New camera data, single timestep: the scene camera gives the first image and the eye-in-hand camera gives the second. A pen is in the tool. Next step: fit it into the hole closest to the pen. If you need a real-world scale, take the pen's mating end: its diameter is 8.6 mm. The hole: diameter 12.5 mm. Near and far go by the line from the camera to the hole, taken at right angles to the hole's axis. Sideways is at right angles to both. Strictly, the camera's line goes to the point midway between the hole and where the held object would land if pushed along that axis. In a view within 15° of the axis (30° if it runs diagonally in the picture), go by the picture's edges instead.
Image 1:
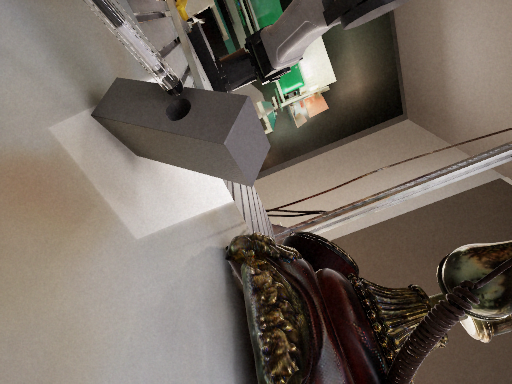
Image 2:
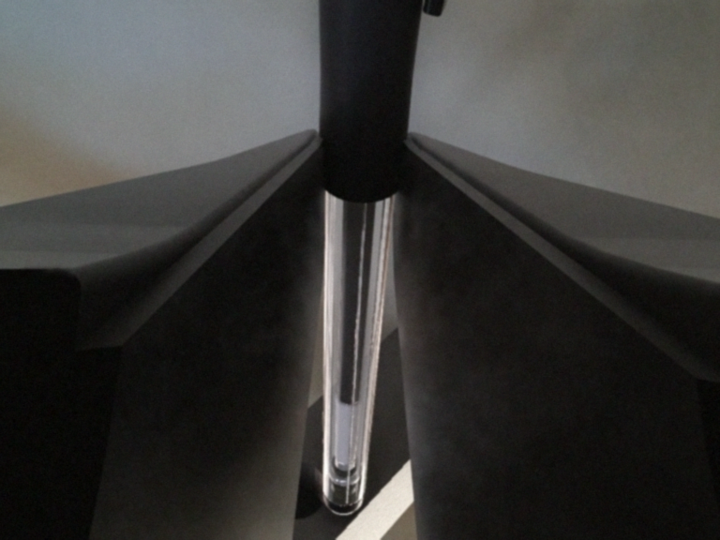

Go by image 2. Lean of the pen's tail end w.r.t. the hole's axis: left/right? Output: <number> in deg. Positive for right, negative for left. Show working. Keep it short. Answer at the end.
Leading end at [343, 498]
50 mm back along its center line: [351, 342]
If it were straight, that would be at [356, 366]
The difference has a component of 4.2 px left
At about 6.5 px/mm, that's 4.2 / 6.5 = 0.6 mm
Its tail end leans asin(0.6 / 50) = 1° that way, so its leading end points right
Answer: -1
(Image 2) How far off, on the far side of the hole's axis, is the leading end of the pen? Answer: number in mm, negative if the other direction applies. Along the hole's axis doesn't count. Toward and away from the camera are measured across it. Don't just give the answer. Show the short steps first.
Image 2: leading end at [343, 498], hole at [296, 489]
Image 1: leading end at [177, 90], hole at [178, 109]
Let g be the gap along the axis, d the offset away from image 2's camera, and s the offset to the right in image 2
s ≈ 9.8 mm
In image 2 it looks -2.3 mm out along the axis: 0.39 g + 0.92 d - 0.08 s = -2.3
In image 1 it looks 7.0 mm out along the axis: 0.77 g + 0.16 d + 0.62 s = 7.0
Solving: g = 1.7 mm, d = -2.4 mm
Answer: -2.4
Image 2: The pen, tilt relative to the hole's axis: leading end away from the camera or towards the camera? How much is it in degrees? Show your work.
Leading end at [343, 498]
50 mm back along its center line: [351, 342]
If it were straight, that would be at [356, 366]
The difference has a component of 24.4 px away from the camera
At about 5.44 px/mm, that's 24.4 / 5.44 = 4.5 mm
Its tail end leans asin(4.5 / 50) = 5° that way, so its leading end points towards the camera
Answer: Towards, 5 degrees
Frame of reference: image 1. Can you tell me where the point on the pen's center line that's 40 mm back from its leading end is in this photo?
[111, 13]
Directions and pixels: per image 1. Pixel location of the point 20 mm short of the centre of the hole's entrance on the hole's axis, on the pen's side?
[153, 75]
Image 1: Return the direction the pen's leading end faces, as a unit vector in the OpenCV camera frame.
[0.35, 0.38, 0.86]
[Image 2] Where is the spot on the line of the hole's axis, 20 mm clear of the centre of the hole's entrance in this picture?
[295, 446]
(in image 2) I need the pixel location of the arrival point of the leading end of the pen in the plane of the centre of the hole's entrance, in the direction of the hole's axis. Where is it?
[342, 501]
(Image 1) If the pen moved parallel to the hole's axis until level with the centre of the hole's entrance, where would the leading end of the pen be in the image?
[178, 92]
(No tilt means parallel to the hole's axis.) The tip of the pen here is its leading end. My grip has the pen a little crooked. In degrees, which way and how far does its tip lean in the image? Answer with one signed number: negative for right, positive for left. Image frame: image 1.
-5°
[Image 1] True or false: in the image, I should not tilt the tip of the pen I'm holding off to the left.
False
